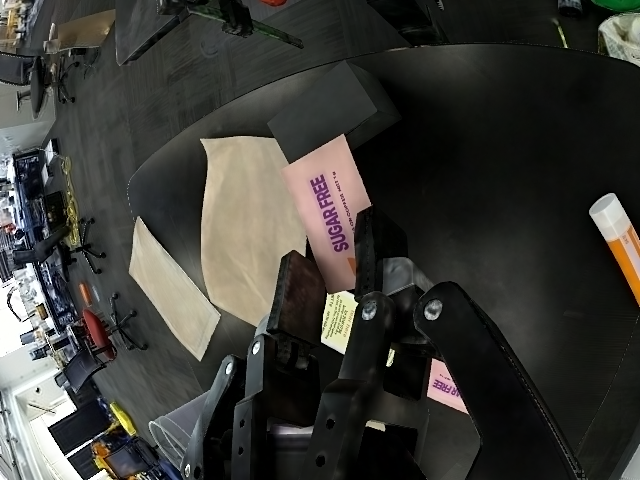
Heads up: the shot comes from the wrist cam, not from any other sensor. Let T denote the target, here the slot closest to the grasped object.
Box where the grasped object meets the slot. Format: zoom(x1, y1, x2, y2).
zoom(200, 40, 470, 310)
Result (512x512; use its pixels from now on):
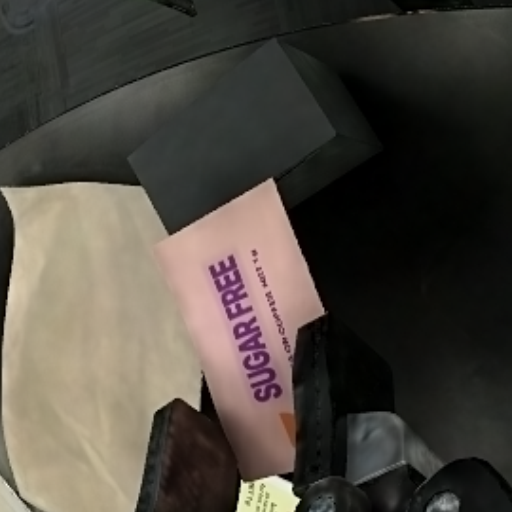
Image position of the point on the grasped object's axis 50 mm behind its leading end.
(289, 422)
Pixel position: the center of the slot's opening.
(257, 194)
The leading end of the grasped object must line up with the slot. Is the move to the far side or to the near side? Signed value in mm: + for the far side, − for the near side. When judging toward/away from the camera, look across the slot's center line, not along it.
25.4
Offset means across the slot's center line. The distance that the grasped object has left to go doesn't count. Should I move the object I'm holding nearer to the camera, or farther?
I should move it farther.
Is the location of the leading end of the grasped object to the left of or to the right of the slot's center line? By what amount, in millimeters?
left, 12.3 mm
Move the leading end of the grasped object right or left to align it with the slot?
right
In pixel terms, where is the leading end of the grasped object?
(209, 212)
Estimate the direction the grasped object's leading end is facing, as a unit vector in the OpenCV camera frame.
[-0.35, -0.94, 0.02]
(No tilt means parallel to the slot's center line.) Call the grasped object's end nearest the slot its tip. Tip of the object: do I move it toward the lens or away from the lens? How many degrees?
Toward the lens, 2°
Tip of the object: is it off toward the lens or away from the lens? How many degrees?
Away from the lens, 2°
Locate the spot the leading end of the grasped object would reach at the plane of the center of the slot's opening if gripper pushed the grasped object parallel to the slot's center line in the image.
(199, 196)
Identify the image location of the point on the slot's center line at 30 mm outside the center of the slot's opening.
(312, 293)
